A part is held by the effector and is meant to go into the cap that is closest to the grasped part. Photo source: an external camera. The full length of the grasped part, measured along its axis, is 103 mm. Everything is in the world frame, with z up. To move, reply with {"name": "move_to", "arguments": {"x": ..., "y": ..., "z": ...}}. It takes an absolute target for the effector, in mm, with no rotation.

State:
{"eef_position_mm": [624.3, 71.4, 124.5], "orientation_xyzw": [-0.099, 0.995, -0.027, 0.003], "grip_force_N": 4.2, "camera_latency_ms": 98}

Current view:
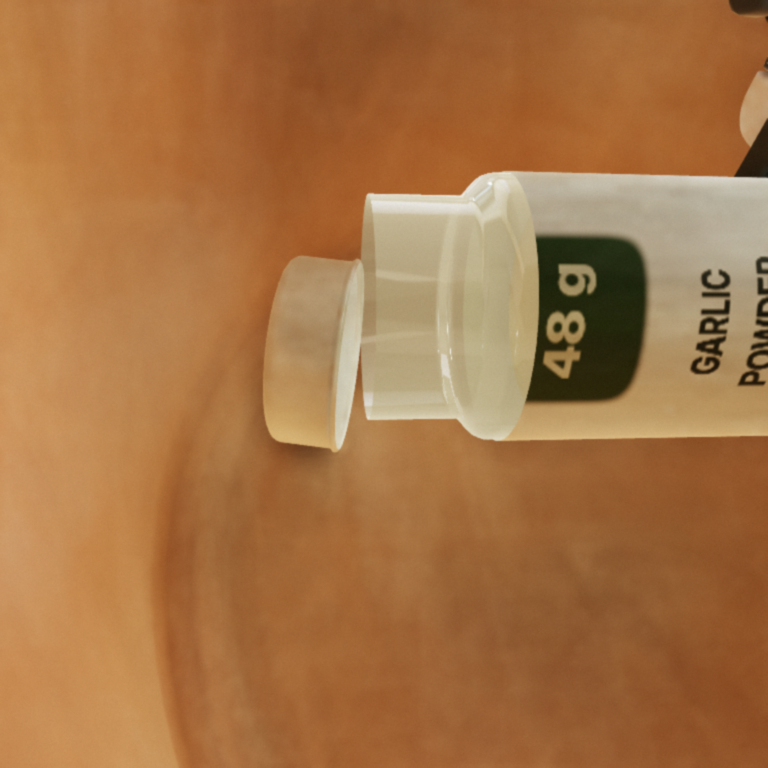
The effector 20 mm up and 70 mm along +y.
{"name": "move_to", "arguments": {"x": 624.3, "y": 141.4, "z": 144.5}}
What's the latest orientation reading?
[-0.099, 0.995, -0.027, 0.003]
